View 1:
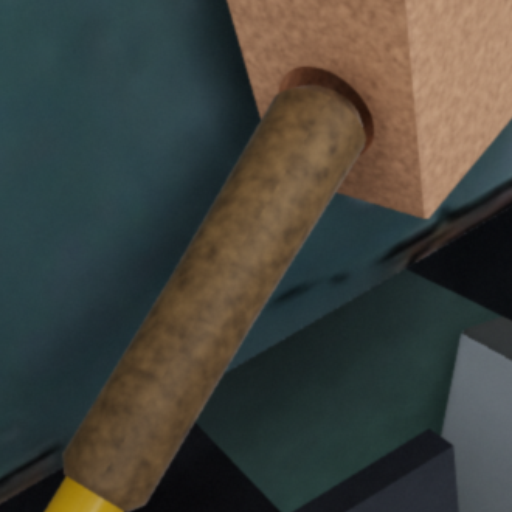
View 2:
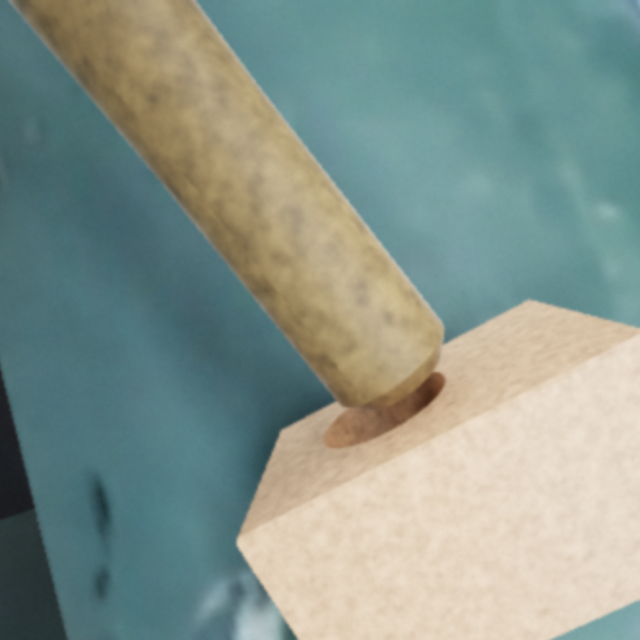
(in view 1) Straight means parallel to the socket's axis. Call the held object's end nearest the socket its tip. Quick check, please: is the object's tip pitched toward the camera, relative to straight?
Yes
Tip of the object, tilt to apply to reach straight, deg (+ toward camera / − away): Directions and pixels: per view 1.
-4°
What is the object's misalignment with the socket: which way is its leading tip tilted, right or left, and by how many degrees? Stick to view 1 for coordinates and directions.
Left, 10 degrees
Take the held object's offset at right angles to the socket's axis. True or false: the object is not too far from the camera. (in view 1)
True
